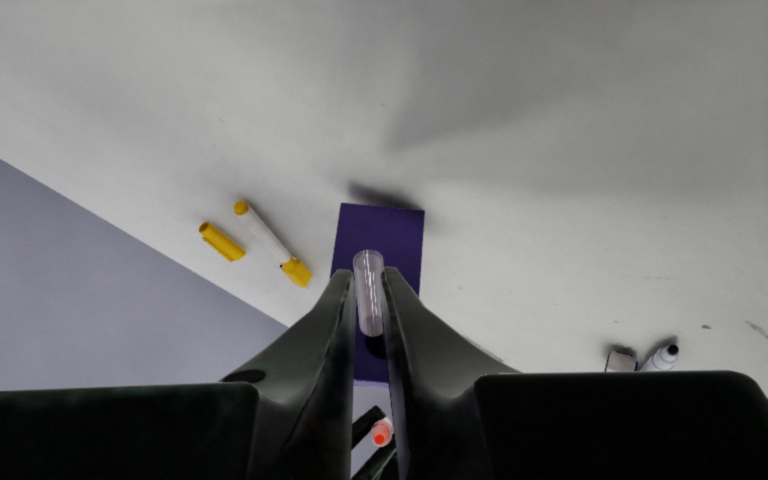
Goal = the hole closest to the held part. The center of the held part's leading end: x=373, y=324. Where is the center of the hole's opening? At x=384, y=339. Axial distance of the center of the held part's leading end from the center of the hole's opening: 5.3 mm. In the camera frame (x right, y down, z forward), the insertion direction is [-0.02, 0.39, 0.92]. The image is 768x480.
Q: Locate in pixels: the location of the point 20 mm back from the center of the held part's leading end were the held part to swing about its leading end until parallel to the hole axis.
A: x=373, y=311
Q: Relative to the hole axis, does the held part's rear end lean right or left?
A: left
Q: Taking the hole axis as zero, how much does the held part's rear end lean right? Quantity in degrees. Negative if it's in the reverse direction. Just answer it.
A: -3
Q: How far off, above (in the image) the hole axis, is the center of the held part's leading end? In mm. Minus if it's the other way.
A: 4
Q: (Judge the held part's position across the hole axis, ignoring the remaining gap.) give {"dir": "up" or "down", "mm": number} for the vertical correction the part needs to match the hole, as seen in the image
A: {"dir": "down", "mm": 4}
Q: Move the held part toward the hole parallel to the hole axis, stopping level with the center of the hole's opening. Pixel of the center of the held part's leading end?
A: x=373, y=328
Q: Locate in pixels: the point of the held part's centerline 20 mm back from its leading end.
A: x=370, y=290
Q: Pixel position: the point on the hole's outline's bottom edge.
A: x=384, y=359
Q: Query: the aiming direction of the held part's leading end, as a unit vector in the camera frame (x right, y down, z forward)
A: [0.03, 0.70, 0.71]
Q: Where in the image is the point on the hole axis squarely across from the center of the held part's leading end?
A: x=384, y=336
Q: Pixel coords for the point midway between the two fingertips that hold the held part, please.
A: x=368, y=263
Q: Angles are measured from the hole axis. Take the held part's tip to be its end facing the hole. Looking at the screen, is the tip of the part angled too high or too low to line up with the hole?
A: Too low
